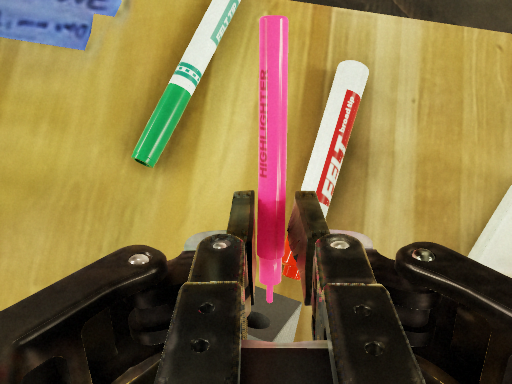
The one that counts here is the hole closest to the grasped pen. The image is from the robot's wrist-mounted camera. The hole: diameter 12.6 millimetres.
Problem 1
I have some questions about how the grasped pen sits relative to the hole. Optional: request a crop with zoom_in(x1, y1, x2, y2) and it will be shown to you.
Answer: zoom_in(190, 200, 360, 370)
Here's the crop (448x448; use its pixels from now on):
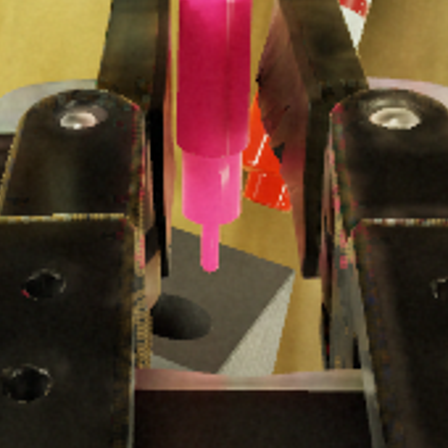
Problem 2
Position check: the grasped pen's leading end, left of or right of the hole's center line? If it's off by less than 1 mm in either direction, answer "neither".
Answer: Right
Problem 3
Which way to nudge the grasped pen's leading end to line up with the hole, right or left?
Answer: Left
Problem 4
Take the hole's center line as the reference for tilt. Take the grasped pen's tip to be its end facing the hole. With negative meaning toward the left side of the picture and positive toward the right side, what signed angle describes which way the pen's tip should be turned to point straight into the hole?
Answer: -9.9°
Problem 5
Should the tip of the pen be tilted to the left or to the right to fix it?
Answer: The tip should be tilted to the left.
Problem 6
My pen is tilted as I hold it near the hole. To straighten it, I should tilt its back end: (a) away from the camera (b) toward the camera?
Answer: a
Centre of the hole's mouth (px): (168, 315)
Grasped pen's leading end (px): (210, 270)
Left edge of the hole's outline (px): (125, 305)
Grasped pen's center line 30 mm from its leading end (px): (213, 72)
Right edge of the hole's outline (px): (212, 325)
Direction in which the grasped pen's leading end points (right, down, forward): [0.00, 0.95, 0.30]
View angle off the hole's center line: 62.2°
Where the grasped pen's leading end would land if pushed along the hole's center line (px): (200, 317)
